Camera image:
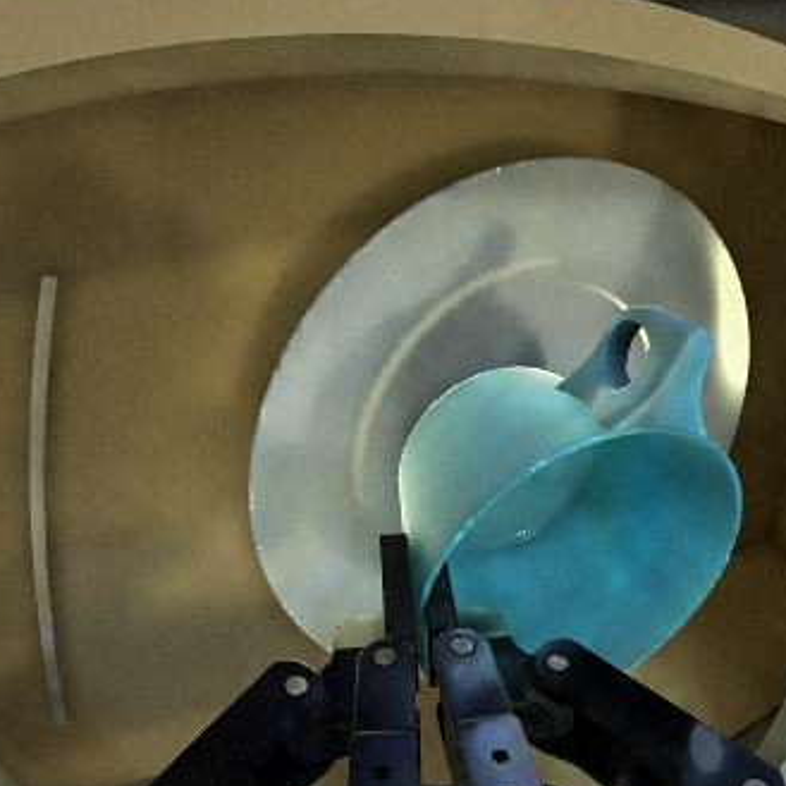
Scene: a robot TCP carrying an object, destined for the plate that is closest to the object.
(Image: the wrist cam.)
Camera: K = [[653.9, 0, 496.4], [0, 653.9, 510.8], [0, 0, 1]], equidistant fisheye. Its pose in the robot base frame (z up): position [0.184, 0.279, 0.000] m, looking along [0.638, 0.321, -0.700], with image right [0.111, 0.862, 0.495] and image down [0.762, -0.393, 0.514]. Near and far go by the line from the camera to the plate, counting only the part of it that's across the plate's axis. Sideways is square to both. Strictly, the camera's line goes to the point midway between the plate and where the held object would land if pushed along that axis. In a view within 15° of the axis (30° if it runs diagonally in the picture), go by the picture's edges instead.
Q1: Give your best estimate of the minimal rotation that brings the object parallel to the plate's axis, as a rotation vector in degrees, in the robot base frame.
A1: [-6, -2, 0]
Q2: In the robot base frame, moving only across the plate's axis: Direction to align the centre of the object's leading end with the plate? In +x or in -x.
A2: +x
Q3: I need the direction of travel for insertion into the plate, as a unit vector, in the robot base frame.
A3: [0.00, 0.00, -1.00]
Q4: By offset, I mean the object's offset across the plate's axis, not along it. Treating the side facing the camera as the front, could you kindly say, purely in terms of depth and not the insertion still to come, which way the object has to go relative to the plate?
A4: Toward the back
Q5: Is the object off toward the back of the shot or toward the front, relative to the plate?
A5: Toward the front
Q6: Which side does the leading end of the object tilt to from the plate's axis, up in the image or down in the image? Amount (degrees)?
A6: Up, 6.3°
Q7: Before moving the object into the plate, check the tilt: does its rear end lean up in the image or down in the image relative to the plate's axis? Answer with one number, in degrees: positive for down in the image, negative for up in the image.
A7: +6.3
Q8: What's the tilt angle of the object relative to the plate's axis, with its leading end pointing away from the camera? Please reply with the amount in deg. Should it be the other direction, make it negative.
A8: +1.6
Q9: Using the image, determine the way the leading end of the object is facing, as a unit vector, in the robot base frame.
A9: [-0.04, 0.11, -0.99]
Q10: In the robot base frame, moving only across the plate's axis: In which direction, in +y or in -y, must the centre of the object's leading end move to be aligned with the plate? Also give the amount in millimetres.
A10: +y, 21.4 mm
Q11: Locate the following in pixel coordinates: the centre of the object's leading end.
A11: (495, 457)
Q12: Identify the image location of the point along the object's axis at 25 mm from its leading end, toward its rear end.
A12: (528, 501)
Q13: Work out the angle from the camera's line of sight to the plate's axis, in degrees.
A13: 46.2°
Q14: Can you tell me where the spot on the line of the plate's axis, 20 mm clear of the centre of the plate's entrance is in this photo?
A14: (576, 499)
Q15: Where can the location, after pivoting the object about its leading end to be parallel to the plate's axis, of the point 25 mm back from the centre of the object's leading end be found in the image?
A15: (536, 495)
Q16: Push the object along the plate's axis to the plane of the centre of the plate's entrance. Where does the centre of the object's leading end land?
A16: (487, 450)
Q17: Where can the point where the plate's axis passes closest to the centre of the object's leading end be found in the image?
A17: (552, 479)
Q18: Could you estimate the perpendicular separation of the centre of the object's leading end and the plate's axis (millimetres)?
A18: 28.6 mm
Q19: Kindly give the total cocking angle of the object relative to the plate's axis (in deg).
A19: 6.5°
